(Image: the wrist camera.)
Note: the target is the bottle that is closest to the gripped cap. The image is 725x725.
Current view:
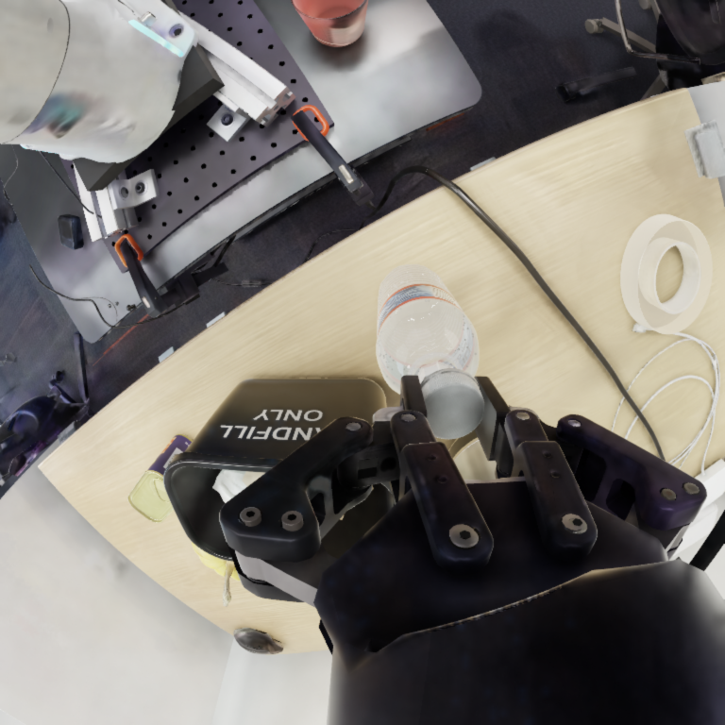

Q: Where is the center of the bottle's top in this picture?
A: (438, 388)
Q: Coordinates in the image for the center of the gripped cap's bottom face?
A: (448, 398)
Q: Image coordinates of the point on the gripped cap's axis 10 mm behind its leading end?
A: (451, 410)
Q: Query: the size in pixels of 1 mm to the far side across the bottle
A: 1.7
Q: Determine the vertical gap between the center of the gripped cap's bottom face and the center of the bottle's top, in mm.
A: 28.1 mm
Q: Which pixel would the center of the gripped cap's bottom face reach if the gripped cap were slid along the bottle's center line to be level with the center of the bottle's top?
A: (439, 369)
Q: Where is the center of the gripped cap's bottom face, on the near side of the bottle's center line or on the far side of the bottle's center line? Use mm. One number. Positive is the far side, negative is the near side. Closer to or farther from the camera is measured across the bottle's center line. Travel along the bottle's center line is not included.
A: -10.6
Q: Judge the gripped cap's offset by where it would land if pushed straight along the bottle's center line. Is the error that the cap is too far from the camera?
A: No
